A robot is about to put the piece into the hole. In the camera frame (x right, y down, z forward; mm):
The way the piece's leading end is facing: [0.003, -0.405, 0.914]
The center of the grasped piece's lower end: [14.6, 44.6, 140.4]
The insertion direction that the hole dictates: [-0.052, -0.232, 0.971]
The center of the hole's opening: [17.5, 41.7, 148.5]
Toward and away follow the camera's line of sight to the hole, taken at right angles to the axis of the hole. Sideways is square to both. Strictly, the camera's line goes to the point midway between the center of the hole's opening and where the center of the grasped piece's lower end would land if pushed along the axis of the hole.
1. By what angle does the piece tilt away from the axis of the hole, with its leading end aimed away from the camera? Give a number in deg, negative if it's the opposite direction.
-9.2
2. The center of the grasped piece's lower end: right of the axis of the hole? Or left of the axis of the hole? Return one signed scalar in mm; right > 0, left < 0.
-3.5
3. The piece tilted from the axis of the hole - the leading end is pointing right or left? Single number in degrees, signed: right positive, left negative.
6.0
